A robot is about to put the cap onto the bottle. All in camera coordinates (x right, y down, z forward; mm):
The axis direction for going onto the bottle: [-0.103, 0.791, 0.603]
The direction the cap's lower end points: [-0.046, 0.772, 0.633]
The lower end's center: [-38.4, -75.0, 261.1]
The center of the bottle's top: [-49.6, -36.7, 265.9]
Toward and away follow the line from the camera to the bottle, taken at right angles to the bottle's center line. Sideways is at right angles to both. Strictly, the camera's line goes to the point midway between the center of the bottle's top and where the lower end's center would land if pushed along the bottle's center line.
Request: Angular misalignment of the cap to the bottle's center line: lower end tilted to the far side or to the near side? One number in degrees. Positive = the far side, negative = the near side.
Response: 2
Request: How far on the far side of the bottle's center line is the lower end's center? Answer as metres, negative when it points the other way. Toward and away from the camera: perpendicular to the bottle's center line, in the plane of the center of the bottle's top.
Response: 0.0182
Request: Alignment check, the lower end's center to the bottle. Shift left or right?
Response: Left
